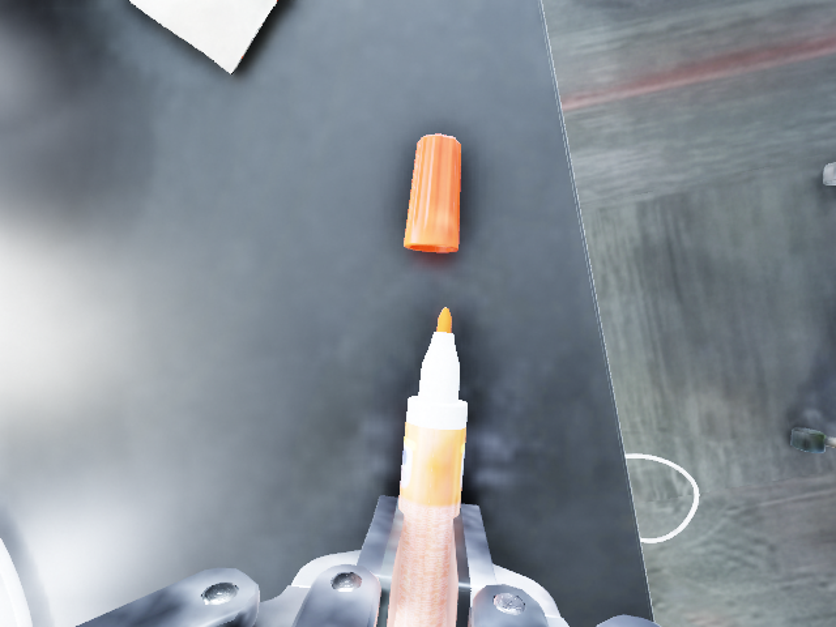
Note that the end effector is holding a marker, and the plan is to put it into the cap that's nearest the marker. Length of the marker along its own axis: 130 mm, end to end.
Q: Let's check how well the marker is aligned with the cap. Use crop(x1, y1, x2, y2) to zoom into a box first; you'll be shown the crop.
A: crop(320, 150, 570, 400)
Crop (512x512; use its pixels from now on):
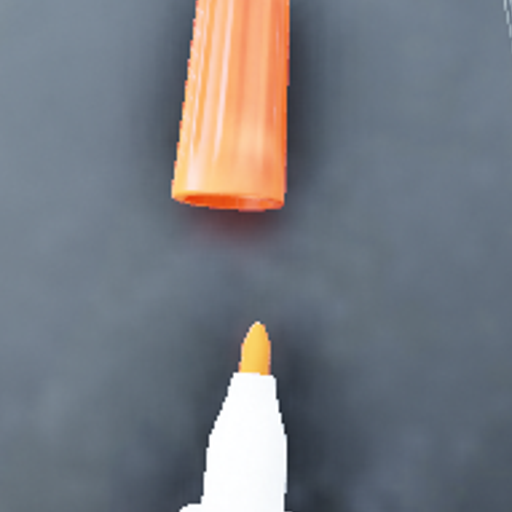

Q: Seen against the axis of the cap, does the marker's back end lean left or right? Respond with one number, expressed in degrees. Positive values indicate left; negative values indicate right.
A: 0

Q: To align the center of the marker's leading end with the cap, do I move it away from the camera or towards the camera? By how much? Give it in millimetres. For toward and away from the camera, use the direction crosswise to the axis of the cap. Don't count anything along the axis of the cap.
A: Hard to tell from this view: somewhere between 13.0 mm towards and 2.0 mm towards. A closer look or another angle would help.

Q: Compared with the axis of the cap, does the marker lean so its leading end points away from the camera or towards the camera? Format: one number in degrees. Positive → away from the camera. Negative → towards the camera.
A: 6

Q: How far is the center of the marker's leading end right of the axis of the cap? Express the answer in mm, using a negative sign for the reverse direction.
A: 5.2

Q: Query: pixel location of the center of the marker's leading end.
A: [258, 322]

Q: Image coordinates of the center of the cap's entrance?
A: [227, 202]

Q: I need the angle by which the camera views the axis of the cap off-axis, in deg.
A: 82°

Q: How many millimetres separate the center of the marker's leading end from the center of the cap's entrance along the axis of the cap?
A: 15.0 mm

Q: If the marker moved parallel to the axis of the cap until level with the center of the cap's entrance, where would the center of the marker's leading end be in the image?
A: [267, 208]

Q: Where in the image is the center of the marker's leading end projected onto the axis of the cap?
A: [218, 319]
